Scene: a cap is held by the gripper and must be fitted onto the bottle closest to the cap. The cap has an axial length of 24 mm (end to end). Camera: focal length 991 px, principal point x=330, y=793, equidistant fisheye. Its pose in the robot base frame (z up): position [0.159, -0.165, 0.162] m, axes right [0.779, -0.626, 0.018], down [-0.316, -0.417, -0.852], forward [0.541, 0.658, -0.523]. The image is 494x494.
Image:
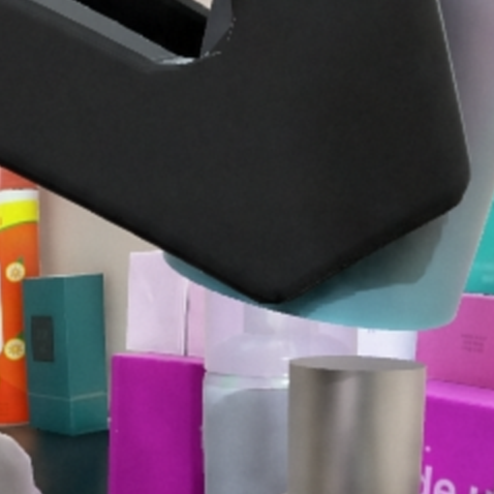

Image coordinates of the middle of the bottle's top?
x=357, y=362
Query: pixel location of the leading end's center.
x=311, y=273
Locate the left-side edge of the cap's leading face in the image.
x=163, y=245
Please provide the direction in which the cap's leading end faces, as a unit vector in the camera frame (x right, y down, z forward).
[-0.23, 0.68, 0.70]
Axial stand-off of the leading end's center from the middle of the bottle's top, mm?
6.6 mm
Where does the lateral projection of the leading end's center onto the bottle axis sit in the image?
x=359, y=274
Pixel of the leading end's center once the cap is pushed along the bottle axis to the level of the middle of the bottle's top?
x=310, y=362
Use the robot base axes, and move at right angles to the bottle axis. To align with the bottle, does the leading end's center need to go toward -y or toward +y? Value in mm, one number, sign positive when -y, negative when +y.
+1.7
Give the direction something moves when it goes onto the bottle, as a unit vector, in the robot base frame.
[0.00, 0.00, -1.00]
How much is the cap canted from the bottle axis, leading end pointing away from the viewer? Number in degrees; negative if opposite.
+14
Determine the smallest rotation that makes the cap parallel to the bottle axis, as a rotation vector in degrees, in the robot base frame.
[-19, -1, 0]
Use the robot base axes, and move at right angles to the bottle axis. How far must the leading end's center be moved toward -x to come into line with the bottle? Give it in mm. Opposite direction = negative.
-3.0
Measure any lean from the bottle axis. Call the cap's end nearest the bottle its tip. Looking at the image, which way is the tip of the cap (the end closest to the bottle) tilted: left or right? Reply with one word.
left
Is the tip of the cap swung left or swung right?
It's swung left.
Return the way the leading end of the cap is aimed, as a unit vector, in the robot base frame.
[-0.01, 0.32, -0.95]
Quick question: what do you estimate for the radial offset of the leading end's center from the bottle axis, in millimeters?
3.5
